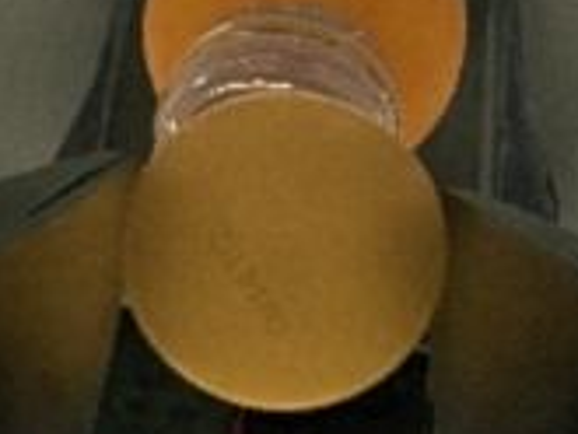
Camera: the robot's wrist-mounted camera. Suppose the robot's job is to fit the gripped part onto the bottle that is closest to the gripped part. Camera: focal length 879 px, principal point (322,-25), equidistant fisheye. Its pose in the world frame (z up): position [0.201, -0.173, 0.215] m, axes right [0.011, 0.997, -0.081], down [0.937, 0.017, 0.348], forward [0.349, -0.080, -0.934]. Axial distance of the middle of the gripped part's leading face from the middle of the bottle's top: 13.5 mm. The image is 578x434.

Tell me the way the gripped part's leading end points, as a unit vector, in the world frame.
[0.44, -0.16, -0.88]
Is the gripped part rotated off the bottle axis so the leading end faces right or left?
Left
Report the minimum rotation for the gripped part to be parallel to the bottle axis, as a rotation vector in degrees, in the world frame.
[9, 26, 0]
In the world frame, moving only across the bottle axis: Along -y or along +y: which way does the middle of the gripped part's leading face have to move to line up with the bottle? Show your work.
Move right ≈ -3.7 mm, along [0.21, 0.98, 0.00]
Move to the far side ≈ 0.9 mm, along [0.98, -0.21, 0.00]
y: -3.7 × 0.98 + 0.9 × -0.21 = -3.8 mm
Final answer: -y
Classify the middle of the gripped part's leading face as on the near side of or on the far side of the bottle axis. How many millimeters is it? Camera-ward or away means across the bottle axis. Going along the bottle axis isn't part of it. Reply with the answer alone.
Near side, 0.9 mm
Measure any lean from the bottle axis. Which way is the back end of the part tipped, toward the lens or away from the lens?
Toward the lens
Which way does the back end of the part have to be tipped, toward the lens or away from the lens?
Away from the lens
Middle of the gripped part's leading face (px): (282,241)
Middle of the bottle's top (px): (267,184)
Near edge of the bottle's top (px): (288,82)
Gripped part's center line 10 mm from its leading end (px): (285,257)
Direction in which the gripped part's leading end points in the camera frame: [-0.08, 0.10, 0.99]
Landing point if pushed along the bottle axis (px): (293,184)
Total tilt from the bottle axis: 28 degrees
